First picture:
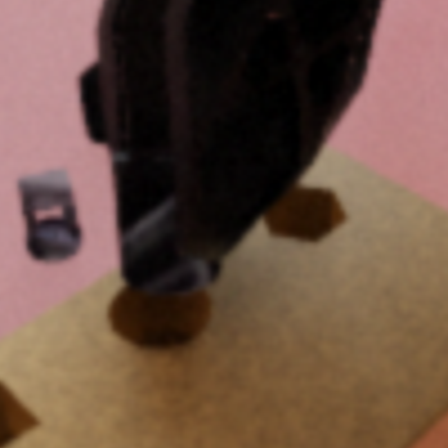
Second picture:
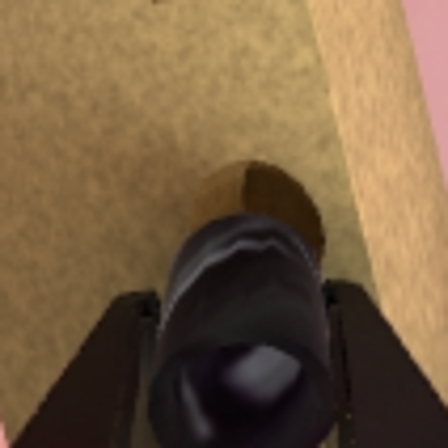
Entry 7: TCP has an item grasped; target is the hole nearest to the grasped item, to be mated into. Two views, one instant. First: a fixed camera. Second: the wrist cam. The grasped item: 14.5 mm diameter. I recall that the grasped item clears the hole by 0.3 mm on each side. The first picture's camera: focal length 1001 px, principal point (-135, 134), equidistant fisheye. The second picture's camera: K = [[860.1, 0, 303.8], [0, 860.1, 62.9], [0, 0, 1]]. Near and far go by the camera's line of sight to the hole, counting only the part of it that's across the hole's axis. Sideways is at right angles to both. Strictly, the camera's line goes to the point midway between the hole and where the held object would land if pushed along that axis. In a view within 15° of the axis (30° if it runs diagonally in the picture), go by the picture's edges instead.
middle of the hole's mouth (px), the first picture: (160, 310)
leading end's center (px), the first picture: (172, 290)
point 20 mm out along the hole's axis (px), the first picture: (151, 203)
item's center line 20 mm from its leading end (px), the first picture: (162, 152)
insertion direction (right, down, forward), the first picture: [0.24, 0.82, 0.53]
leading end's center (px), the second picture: (245, 264)
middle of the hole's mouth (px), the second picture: (255, 233)
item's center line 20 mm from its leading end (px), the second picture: (242, 407)
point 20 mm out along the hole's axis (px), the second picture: (144, 310)
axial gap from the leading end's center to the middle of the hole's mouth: 3 mm
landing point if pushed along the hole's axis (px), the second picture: (257, 255)
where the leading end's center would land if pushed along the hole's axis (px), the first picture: (173, 303)

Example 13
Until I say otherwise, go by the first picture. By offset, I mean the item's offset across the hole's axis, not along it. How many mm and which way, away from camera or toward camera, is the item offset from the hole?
1 mm away from the camera.

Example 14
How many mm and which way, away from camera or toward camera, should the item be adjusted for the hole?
1 mm toward the camera.

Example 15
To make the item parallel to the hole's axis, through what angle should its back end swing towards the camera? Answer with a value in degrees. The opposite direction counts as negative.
28

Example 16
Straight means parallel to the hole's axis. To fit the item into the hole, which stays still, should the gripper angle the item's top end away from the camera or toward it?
Angle the top end 28 degrees toward the camera.
